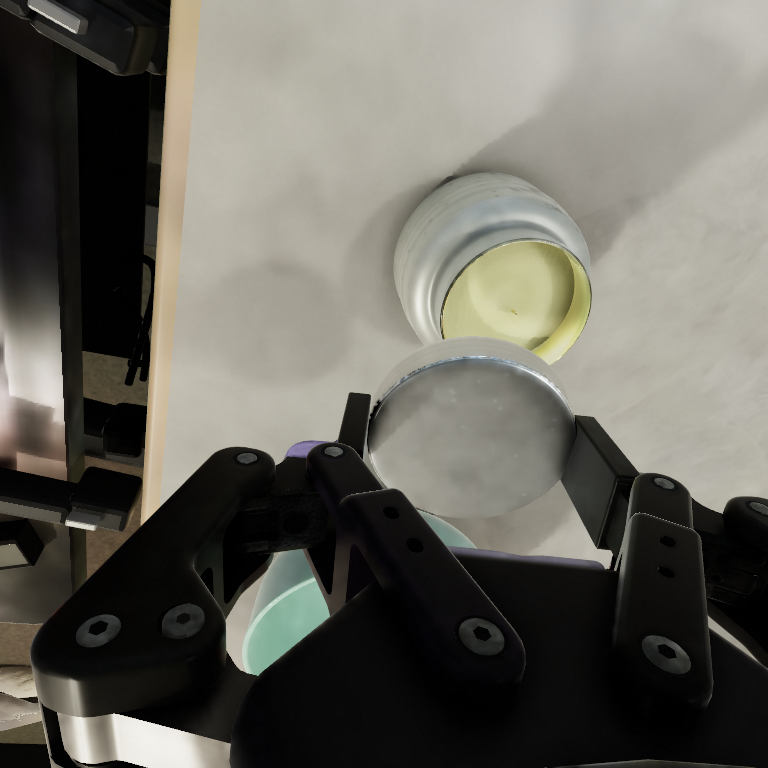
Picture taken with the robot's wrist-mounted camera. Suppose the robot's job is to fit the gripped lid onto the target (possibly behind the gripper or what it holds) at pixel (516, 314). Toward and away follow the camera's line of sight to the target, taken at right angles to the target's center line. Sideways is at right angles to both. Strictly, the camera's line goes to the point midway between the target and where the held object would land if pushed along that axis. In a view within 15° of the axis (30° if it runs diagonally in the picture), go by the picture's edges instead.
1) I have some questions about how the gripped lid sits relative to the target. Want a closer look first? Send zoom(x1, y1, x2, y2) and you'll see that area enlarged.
zoom(260, 160, 720, 620)
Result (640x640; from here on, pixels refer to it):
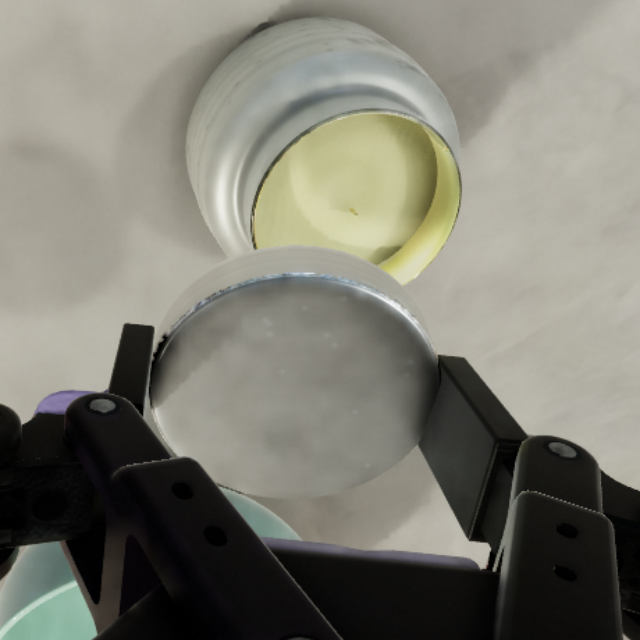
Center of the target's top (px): (356, 215)
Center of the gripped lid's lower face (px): (288, 364)
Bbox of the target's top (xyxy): [251, 108, 461, 306]
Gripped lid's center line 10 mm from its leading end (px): (291, 392)
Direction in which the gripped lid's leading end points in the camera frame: [0.07, -0.55, 0.83]
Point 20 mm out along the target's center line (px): (381, 249)
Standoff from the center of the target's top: 43 mm
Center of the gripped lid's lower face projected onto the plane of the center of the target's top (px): (253, 273)
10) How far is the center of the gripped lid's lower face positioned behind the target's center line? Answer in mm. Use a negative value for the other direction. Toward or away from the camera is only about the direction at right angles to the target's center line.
1
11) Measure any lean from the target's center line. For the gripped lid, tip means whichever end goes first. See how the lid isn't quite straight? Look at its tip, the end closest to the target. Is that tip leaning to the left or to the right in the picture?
Right
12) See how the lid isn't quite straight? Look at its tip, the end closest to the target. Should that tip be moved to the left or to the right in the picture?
Left
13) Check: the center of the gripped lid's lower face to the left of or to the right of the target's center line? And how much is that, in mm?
Left, 32 mm
